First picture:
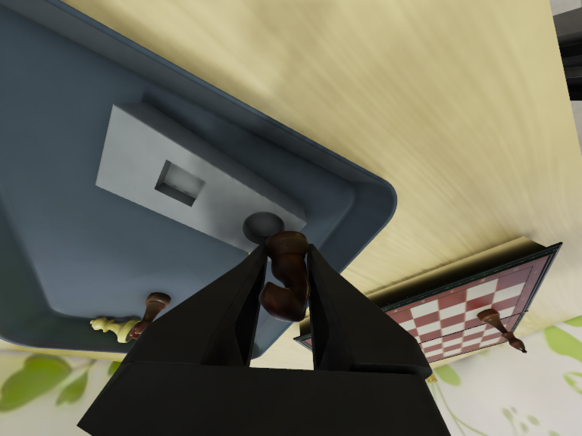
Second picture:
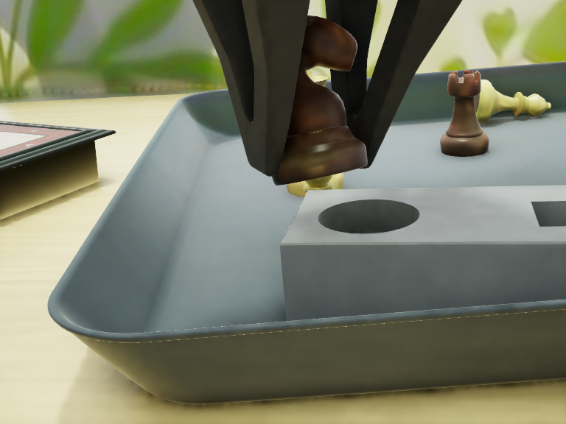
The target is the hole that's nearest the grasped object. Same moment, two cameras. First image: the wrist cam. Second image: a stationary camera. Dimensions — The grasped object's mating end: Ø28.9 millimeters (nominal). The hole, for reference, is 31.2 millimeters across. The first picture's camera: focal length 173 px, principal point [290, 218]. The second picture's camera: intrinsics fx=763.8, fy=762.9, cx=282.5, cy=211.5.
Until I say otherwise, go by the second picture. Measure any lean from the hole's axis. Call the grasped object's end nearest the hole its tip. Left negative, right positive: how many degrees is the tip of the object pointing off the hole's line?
9°

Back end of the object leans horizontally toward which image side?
Left

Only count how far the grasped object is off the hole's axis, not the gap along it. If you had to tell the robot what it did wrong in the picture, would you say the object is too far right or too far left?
I'd say it's too far left.

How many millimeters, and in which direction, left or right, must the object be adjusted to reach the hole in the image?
13.5 mm, right

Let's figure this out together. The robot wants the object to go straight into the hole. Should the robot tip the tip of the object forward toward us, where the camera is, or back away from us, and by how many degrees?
Back away from us, 14 degrees.

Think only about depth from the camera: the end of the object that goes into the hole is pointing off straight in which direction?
Toward the camera

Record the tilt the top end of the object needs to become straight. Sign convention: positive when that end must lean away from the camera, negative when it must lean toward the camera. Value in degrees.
-14°

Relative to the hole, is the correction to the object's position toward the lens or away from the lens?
Away from the lens

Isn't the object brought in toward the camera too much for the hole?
Yes

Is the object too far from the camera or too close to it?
Too close to the camera, by 8.5 mm.
